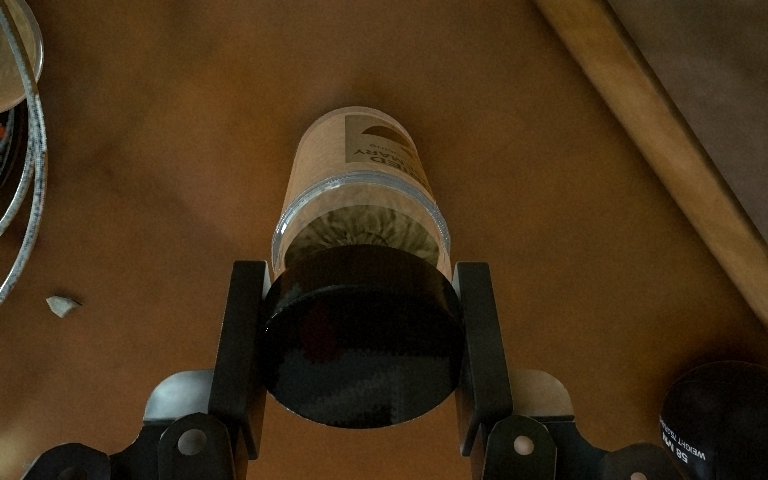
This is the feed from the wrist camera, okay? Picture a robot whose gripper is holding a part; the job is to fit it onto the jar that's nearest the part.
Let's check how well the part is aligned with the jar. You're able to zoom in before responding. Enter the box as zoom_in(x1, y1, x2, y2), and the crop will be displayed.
zoom_in(170, 90, 540, 460)
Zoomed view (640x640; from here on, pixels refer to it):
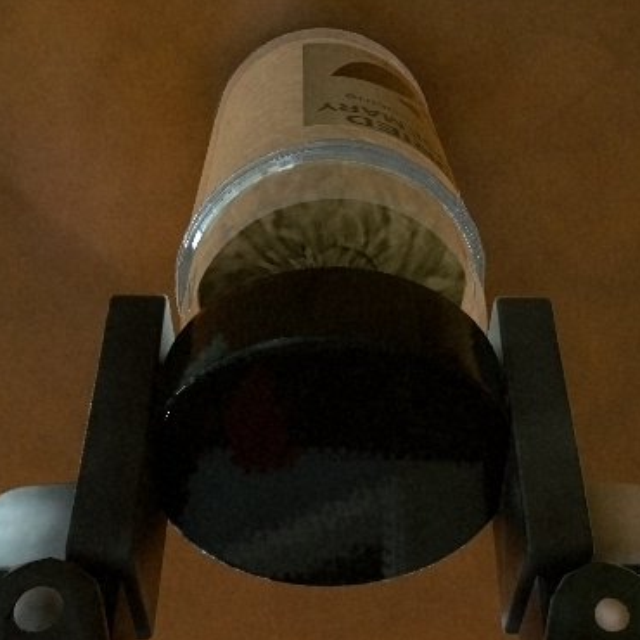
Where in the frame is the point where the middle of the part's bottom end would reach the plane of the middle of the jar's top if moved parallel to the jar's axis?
[331, 381]
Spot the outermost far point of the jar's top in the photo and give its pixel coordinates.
[342, 462]
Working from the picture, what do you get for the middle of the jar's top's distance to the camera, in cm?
14.2 cm
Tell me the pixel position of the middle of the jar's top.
[335, 333]
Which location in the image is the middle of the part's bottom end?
[332, 401]
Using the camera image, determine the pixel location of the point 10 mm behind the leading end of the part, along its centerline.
[332, 459]
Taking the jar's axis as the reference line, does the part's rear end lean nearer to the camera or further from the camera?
further
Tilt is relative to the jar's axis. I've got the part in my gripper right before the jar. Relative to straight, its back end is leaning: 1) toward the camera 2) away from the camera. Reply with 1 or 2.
2
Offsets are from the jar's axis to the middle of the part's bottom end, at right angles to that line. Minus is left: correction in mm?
0.9 mm
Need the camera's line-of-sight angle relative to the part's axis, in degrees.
44°
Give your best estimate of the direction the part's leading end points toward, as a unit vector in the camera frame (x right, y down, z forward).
[-0.03, -0.60, 0.80]
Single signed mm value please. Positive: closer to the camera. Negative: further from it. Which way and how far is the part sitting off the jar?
-7.2
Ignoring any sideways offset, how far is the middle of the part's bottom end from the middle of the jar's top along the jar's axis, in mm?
5.1 mm
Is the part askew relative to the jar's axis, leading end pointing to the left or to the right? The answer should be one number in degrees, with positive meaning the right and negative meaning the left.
2
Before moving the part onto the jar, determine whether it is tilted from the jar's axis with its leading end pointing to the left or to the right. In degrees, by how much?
right, 2°
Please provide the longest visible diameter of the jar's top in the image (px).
309 px
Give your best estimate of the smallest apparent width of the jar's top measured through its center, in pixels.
268 px
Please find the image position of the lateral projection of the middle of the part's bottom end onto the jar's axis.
[336, 352]
